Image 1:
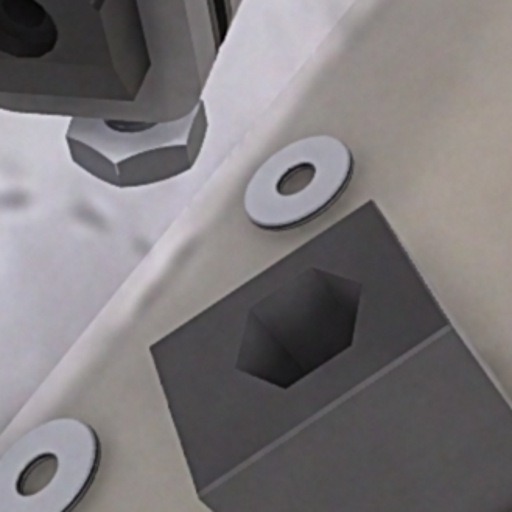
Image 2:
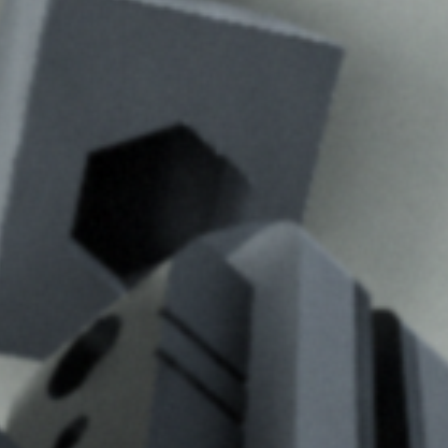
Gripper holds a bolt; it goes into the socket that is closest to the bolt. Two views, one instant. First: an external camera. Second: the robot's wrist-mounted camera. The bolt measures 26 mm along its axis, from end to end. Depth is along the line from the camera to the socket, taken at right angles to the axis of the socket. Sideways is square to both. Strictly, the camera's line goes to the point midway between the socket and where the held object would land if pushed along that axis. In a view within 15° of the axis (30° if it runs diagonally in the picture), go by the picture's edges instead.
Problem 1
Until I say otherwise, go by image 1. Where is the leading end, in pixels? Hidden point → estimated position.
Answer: [142, 147]
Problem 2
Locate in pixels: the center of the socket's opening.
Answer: [298, 325]
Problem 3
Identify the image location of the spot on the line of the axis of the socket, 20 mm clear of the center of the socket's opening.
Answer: [200, 210]
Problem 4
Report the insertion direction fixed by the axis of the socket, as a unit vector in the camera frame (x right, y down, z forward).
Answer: [0.38, 0.62, 0.68]
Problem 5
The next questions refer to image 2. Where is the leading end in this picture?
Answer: [258, 291]
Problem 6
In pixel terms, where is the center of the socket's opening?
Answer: [163, 218]
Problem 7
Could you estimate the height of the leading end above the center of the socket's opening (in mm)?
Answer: 28.7 mm
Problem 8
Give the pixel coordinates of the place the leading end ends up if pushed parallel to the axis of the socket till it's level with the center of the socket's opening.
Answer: [186, 215]
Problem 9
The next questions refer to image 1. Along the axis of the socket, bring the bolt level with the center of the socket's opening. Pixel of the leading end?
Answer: [289, 319]
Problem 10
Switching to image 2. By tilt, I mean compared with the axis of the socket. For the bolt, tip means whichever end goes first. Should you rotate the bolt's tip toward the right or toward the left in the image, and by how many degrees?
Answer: Toward the left, 12.6°
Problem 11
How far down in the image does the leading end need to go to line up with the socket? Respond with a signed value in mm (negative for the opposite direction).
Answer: 0.2
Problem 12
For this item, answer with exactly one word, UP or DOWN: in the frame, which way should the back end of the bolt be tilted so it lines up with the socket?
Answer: UP
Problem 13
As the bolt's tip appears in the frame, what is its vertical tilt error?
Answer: Tip tilted up
